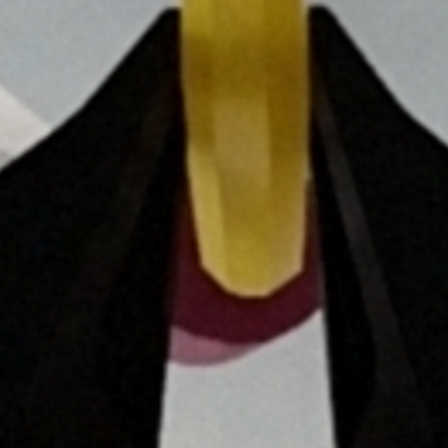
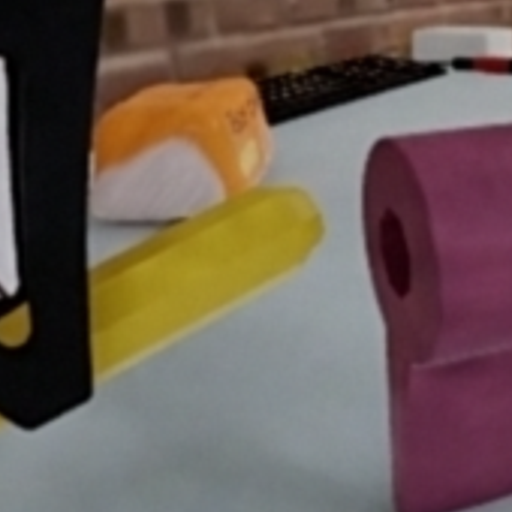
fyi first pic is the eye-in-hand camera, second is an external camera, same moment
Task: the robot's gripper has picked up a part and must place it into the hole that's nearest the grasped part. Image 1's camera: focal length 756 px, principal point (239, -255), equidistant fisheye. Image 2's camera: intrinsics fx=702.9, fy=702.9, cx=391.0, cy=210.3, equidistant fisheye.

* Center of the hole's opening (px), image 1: (235, 240)
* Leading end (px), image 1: (254, 271)
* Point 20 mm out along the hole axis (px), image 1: (258, 214)
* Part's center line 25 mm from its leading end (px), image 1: (251, 206)
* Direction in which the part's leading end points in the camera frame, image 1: [0.03, 0.93, 0.37]
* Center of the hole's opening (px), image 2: (394, 253)
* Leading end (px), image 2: (309, 212)
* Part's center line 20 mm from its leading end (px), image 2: (223, 257)
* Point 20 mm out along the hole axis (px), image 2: (303, 268)
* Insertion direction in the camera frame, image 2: [0.94, -0.14, 0.29]
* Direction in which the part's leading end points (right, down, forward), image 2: [0.79, -0.43, 0.44]
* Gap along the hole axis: 17.7 mm
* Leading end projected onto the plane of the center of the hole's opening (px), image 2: (392, 200)
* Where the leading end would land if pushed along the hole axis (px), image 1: (233, 289)
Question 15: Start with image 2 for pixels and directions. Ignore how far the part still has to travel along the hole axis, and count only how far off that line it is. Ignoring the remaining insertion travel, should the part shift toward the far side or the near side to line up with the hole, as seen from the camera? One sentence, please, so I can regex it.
It should shift toward the far side.
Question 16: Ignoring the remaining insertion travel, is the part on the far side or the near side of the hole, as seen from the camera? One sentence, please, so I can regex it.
It is on the near side.
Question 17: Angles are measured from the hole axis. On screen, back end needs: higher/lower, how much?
Higher, 18°
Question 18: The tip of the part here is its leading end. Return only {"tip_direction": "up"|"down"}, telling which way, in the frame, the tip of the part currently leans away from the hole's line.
{"tip_direction": "up"}
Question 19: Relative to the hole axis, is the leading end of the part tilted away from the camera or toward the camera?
Away
